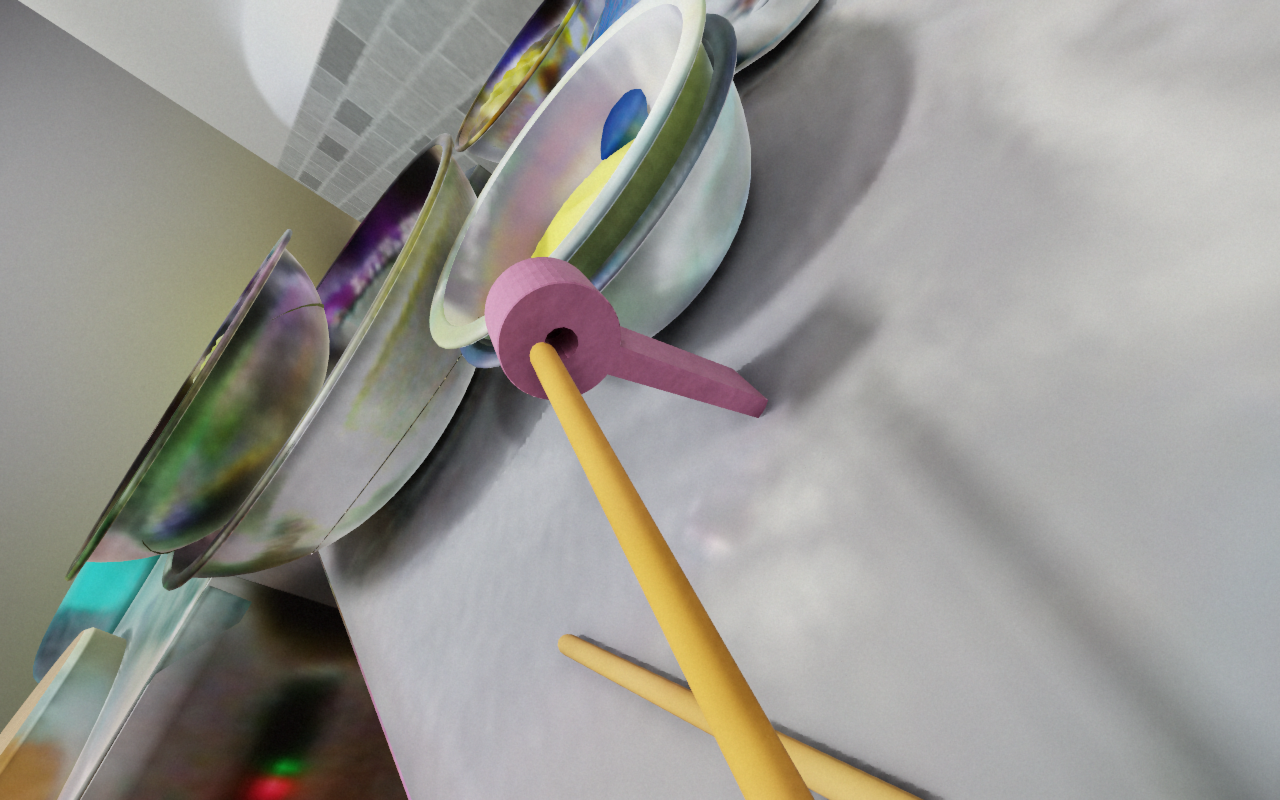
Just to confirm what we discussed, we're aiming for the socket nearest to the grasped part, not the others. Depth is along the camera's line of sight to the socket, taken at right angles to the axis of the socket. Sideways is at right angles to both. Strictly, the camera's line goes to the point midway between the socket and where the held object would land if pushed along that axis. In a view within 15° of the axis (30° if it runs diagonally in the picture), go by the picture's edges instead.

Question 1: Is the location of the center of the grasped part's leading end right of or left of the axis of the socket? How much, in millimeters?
Left, 5.4 mm

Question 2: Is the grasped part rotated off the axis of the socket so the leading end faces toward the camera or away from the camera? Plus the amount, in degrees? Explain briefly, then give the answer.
Leading end at (540, 351)
50 mm back along its center line: (611, 484)
If it were straight, that would be at (595, 453)
The difference has a component of 37.5 px away from the camera
At about 4.45 px/mm, that's 37.5 / 4.45 = 8.4 mm
Its rear end leans asin(8.4 / 50) = 10° that way, so its leading end points toward the camera
Final answer: Toward, 10°

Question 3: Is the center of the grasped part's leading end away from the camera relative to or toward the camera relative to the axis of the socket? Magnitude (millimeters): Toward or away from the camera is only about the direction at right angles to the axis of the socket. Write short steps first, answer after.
Leading end at (540, 351), socket at (561, 343)
Gap along the axis ≈ 8.4 mm
Pushed straight in, it lands at (534, 339)
Its miss has a component of 17.2 px toward the camera
Scale that way ≈ 3.62 px/mm
Offset = 17.2 / 3.62 = 4.8 mm
Final answer: Toward, 4.8 mm

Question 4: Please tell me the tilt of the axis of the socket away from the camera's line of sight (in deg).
25°
